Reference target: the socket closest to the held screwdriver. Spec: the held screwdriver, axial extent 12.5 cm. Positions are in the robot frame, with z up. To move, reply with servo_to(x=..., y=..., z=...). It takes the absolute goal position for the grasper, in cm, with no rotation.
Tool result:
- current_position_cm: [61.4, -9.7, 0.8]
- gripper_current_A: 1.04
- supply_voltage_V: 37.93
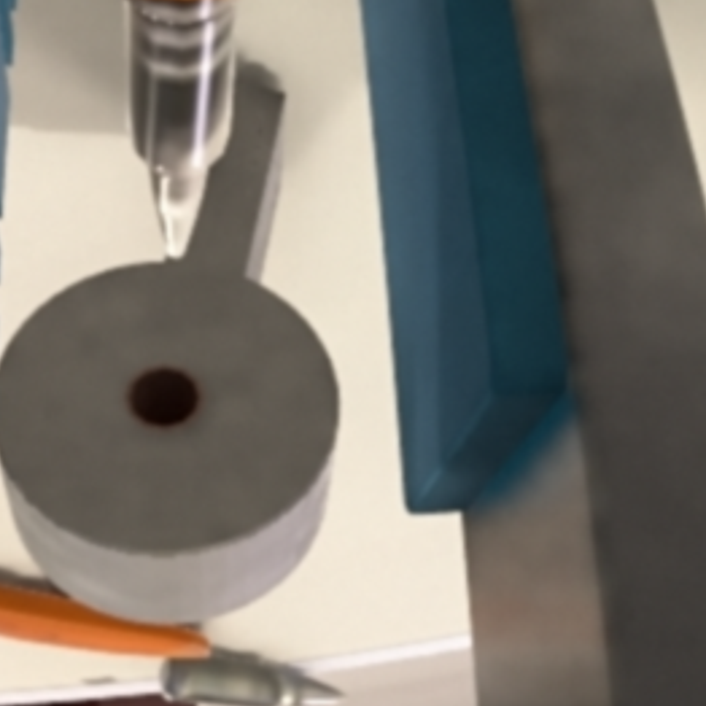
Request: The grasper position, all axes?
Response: [61.4, -9.7, 0.8]
